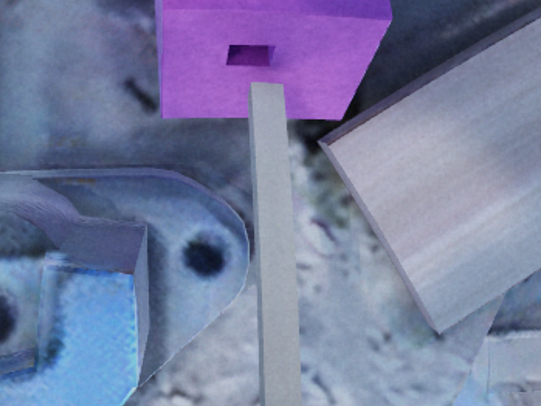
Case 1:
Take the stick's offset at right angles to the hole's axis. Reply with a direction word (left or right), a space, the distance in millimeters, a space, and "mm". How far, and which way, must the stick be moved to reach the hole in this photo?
left 3 mm

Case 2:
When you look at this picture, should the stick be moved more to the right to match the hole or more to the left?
left

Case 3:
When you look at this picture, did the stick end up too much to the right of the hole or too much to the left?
right

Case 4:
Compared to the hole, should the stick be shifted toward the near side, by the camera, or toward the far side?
Toward the near side, 6 mm.

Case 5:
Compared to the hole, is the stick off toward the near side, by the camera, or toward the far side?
Toward the far side, 6 mm.

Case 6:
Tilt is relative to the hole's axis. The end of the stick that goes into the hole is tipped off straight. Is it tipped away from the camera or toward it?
away

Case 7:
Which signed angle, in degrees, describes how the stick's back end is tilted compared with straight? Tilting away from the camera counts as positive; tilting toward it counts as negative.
-7°
